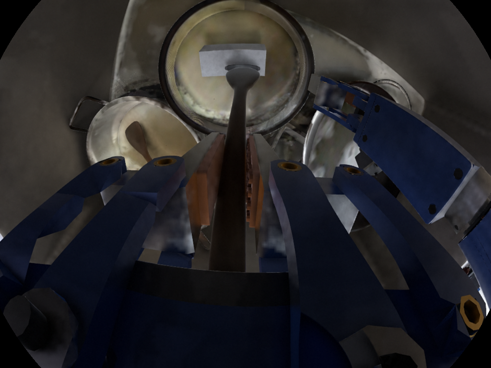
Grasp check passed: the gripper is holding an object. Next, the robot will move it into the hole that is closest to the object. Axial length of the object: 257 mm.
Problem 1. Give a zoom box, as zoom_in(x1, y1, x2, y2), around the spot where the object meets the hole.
zoom_in(200, 40, 300, 140)
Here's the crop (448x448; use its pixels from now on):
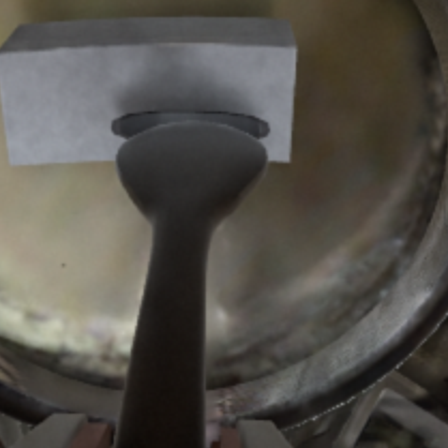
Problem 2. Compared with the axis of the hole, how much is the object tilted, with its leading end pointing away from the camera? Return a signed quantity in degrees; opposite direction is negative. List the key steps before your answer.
If it were straight, the object would be seen about 21° from end-on
It's seen about 16° from end-on
Its back end leans 21 - 16 = 5° closer to the camera, so its leading end points farther from the camera
So: +5
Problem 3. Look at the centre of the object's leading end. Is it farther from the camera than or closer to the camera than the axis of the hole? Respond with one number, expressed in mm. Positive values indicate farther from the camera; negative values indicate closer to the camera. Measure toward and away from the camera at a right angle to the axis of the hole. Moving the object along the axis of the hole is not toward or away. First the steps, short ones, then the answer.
Leading end at (195, 127), hole at (190, 126)
Gap along the axis ≈ 0.2 mm
Pushed straight in, it lands at (195, 127)
Its miss has a component of 0.0 px farther from the camera
Scale that way ≈ 3.15 px/mm
Offset = 0.0 / 3.15 = 0.0 mm
So: 0.0
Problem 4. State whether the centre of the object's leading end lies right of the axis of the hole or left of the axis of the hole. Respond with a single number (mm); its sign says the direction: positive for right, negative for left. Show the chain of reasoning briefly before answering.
Leading end at (195, 127), hole at (190, 126)
Gap along the axis ≈ 0.2 mm
Pushed straight in, it lands at (195, 127)
Its miss has a component of 5.6 px right
Scale that way ≈ 3.59 px/mm
Offset = 5.6 / 3.59 = 1.6 mm
So: +1.6
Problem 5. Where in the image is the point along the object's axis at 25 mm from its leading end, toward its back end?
(193, 153)
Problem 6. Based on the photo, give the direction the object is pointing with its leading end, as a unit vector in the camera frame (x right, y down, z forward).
[0.02, -0.78, 0.63]
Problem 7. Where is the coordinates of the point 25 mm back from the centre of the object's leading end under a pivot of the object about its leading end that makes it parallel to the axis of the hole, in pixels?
(193, 160)
